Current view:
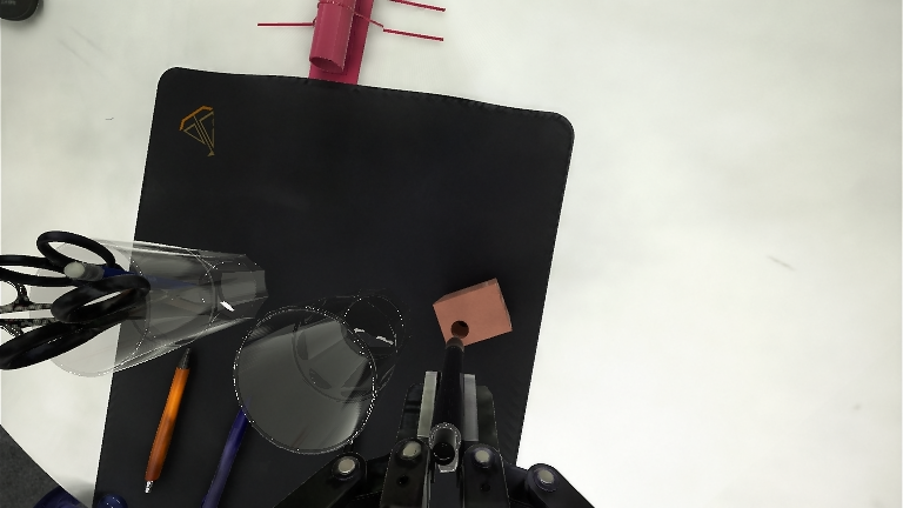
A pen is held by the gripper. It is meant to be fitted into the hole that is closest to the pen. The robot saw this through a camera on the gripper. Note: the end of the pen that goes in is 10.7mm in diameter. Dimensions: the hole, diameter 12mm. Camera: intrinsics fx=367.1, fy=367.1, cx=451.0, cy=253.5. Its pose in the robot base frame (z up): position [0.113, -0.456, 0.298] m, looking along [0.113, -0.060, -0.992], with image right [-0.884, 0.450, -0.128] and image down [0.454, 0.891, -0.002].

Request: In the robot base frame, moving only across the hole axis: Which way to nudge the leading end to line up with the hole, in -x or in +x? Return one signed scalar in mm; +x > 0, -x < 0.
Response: -3.6
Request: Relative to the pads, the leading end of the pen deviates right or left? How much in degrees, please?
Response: Right, 1.1°
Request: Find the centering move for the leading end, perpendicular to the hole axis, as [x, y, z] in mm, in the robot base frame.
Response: [-3.6, -2.8, 0.0]
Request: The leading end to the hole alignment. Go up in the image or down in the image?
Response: Up
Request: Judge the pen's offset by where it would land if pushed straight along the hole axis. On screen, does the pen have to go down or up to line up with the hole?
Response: Up
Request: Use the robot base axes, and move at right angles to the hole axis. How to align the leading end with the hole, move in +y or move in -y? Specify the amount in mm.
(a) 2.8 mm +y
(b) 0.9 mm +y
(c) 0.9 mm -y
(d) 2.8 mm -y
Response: d
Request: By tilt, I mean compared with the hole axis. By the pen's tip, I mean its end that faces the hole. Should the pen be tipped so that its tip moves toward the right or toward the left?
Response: Its tip should move toward the right.
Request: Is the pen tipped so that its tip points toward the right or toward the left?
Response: Its tip points toward the left.
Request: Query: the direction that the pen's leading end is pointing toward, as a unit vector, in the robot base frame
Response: [0.07, -0.06, -1.00]
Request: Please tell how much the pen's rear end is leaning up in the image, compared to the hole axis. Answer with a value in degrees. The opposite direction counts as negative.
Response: -1.1
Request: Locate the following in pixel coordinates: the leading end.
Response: (455, 338)
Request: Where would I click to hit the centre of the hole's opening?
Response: (459, 329)
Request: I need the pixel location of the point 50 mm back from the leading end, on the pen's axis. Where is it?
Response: (453, 362)
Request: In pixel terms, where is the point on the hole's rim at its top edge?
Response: (459, 320)
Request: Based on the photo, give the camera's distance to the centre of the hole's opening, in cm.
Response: 24.7 cm
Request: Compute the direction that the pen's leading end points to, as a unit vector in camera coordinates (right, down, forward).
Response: [0.04, -0.02, 1.00]
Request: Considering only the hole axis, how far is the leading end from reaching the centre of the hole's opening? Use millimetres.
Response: Unclear when looking along the axis: about 0 to 21 mm. A side view would help.
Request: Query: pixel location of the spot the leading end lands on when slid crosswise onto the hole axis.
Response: (458, 331)
